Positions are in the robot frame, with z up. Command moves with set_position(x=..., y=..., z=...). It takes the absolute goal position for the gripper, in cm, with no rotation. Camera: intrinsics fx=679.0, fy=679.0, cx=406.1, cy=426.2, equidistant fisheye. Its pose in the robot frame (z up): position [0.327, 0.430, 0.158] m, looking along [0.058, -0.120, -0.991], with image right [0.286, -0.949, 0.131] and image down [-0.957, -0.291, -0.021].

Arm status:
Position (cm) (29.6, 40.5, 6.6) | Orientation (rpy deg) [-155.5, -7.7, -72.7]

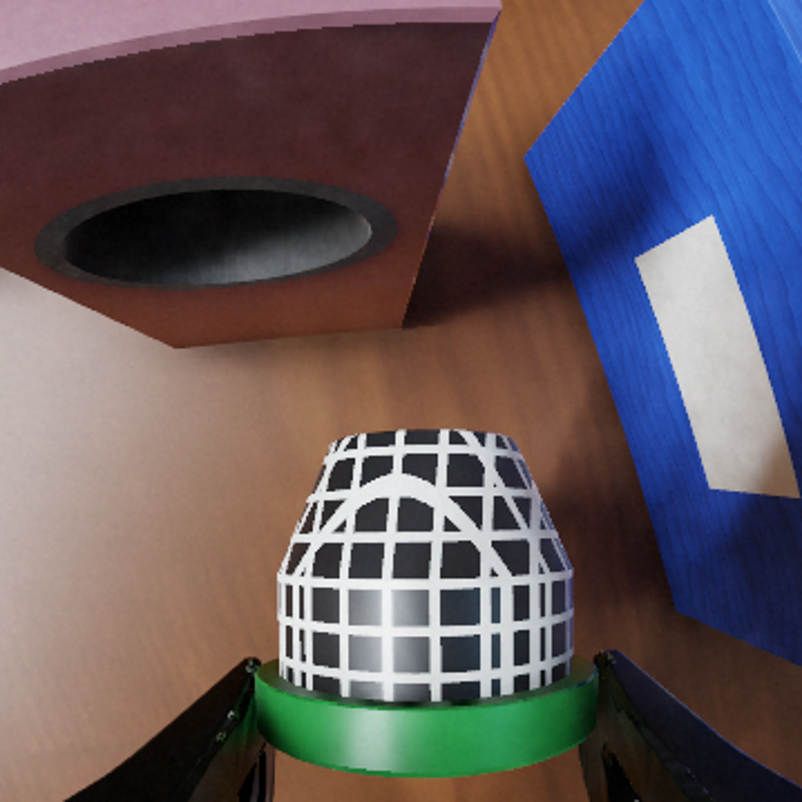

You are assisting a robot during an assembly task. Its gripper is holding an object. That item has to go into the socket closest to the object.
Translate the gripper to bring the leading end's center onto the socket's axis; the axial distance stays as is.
set_position(x=28.6, y=43.0, z=6.2)
